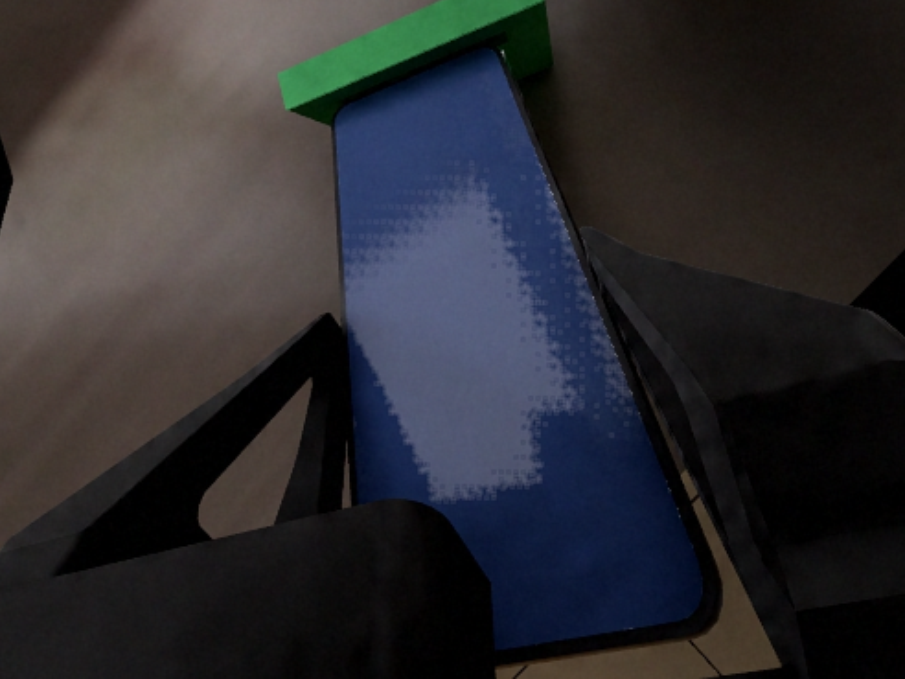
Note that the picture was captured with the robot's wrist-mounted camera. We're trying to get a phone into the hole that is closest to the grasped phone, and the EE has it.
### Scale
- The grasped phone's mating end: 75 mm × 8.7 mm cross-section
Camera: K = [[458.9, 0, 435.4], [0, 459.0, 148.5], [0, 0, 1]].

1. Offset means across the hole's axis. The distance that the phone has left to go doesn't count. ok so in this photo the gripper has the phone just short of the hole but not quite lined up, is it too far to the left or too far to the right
too far to the left
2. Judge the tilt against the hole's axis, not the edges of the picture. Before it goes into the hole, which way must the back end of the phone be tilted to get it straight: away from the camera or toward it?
The back end must be tilted 24° away from the camera.
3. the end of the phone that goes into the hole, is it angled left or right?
right
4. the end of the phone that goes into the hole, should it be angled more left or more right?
left
